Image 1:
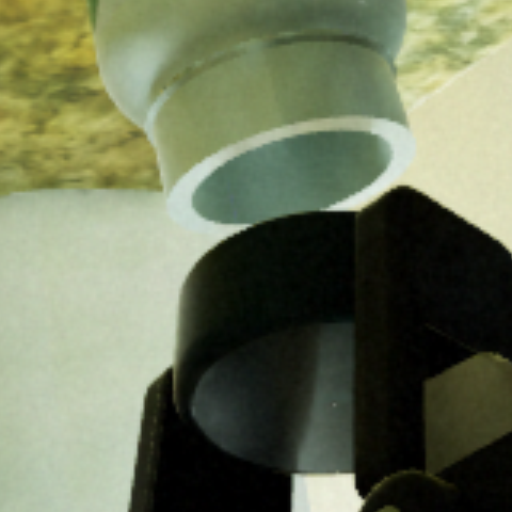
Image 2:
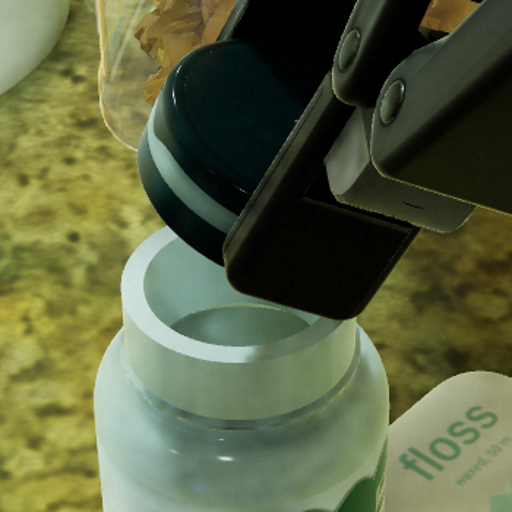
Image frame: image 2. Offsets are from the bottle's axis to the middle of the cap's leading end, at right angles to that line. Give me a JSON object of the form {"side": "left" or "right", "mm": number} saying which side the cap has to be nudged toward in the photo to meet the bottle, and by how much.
{"side": "left", "mm": 3.7}

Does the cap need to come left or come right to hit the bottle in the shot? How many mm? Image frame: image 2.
Left, 3.7 mm

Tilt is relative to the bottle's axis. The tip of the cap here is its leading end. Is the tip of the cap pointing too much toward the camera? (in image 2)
No

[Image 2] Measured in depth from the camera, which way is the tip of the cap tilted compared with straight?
Away from the camera

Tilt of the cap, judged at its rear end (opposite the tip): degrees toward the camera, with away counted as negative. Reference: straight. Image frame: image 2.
3°

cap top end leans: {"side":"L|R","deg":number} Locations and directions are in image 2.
{"side":"R","deg":21}

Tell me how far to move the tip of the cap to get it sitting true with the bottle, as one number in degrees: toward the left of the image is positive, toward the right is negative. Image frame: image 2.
-21°

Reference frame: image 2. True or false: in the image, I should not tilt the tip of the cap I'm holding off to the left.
True

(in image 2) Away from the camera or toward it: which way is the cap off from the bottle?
toward
